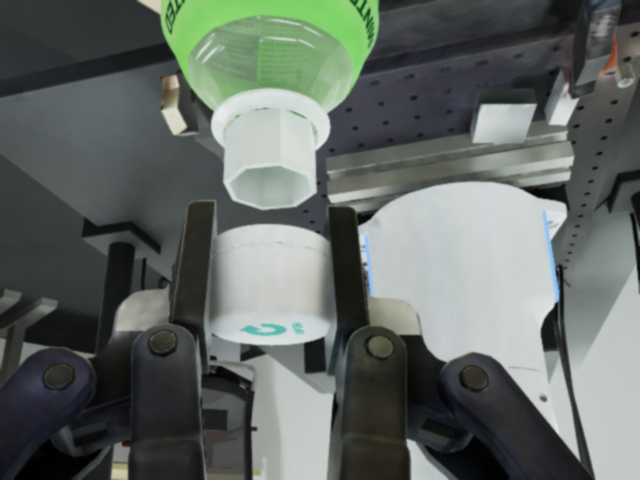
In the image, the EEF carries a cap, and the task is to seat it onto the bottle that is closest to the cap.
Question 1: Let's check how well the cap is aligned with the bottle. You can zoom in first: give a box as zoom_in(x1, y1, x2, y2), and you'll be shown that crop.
zoom_in(160, 90, 410, 340)
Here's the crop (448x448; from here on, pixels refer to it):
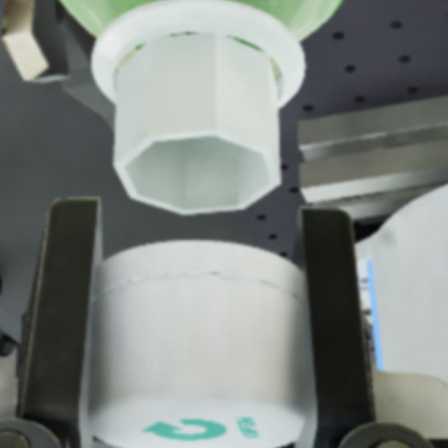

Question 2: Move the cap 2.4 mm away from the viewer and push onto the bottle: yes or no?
Yes. It's already straight, so go ahead.

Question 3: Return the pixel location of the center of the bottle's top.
(198, 175)

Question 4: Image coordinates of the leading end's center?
(199, 284)

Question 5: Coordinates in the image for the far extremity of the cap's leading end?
(199, 324)

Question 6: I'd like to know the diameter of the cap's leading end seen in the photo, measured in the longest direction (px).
218

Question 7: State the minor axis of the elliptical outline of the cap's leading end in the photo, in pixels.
87

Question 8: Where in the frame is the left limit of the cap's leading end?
(89, 283)

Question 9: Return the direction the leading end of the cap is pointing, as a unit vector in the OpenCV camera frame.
[-0.02, -0.91, 0.41]

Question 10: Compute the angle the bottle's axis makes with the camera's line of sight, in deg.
60

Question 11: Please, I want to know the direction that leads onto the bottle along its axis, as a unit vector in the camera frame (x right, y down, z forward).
[-0.03, -0.90, 0.43]

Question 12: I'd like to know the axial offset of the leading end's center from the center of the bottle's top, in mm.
18.8
